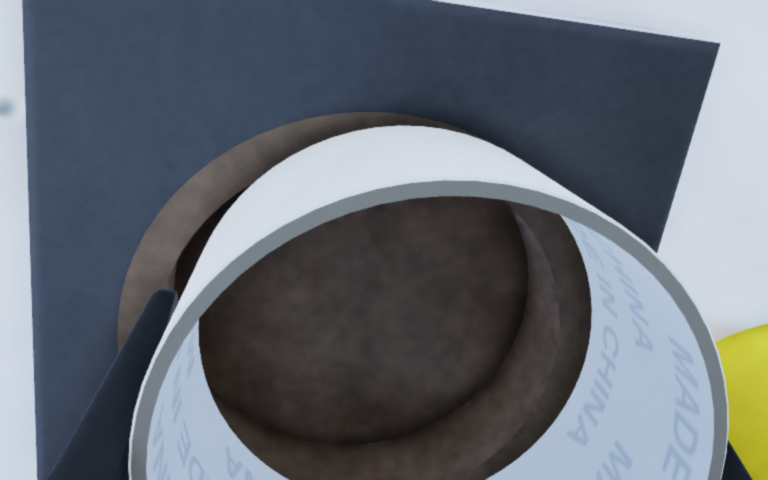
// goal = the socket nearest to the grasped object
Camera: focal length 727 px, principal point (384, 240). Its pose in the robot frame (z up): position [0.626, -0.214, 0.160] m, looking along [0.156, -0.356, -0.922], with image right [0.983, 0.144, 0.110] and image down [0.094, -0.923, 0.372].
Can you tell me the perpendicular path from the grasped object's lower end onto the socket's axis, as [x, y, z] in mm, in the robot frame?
[-5.3, -7.7, 0.0]
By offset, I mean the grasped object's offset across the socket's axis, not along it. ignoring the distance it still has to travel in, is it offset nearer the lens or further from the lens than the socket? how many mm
nearer the lens, 5.6 mm
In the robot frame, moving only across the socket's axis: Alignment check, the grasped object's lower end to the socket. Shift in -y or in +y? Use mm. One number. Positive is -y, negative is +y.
7.7
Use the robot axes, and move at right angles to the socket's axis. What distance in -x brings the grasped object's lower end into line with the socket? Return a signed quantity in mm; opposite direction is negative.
5.3
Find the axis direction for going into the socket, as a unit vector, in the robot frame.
[0.00, 0.00, -1.00]
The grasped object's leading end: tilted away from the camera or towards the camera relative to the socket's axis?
Away
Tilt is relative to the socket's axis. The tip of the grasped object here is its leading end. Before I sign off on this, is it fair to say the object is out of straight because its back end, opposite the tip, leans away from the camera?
No
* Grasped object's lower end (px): (399, 335)
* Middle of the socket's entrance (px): (364, 347)
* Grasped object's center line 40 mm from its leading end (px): (433, 452)
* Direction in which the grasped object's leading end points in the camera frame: [-0.10, -0.28, 0.95]
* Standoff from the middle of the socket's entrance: 7.7 mm
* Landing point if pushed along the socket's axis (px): (394, 316)
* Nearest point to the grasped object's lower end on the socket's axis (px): (367, 367)
